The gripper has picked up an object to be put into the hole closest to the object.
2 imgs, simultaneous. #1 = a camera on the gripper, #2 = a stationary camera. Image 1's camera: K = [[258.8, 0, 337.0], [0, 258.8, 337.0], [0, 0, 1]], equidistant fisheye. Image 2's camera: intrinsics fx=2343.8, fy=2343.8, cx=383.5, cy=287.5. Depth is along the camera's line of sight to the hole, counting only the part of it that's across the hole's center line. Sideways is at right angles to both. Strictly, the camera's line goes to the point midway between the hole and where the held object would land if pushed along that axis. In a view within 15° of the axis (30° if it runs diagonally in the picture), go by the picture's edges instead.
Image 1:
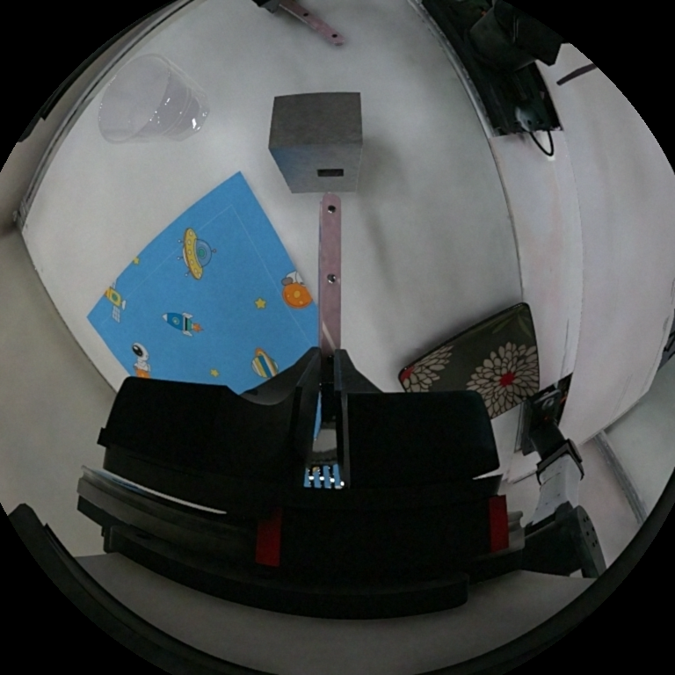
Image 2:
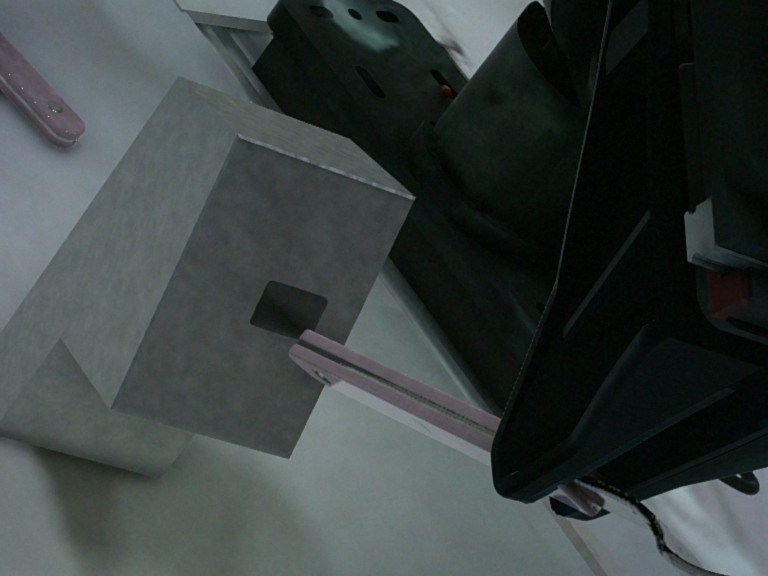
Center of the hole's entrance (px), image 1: [330, 172]
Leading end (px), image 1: [330, 196]
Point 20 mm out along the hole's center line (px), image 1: [330, 200]
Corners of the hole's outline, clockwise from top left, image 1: [316, 169], [343, 168], [343, 176], [318, 177]
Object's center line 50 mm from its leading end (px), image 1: [329, 267]
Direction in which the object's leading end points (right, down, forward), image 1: [0.00, -1.00, 0.04]
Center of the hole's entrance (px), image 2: [289, 311]
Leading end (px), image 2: [307, 352]
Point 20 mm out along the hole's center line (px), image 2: [320, 346]
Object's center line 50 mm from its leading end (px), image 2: [413, 404]
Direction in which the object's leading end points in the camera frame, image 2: [-0.48, -0.20, 0.85]
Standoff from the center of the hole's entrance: 16 mm
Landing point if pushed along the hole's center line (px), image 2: [282, 324]
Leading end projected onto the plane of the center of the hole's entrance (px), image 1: [330, 175]
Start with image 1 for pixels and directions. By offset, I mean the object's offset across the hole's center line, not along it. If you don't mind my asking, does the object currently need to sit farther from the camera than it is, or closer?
closer
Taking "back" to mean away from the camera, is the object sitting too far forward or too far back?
too far back
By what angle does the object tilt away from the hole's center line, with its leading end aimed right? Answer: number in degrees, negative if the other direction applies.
0
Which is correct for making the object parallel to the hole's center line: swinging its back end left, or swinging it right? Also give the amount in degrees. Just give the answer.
0°
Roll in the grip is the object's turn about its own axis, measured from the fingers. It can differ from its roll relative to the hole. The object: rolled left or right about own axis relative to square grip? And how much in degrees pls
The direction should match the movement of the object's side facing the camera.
Right, 23°
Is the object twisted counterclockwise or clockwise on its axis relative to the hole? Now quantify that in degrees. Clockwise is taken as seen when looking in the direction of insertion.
Clockwise, 21°
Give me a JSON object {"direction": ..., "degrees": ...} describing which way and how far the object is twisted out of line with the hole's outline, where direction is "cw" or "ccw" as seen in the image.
{"direction": "cw", "degrees": 21}
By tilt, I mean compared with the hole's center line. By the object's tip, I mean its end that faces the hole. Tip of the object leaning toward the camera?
No
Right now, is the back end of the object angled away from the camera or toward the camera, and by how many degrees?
Toward the camera, 12 degrees
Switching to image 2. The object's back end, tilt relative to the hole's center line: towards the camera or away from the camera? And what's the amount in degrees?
Towards, 5°
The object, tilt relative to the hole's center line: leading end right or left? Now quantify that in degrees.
Left, 11°
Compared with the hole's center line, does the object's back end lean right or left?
Right
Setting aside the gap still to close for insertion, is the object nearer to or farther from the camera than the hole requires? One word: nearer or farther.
farther
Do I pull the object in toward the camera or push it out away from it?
Pull it in toward the camera, 1 mm.
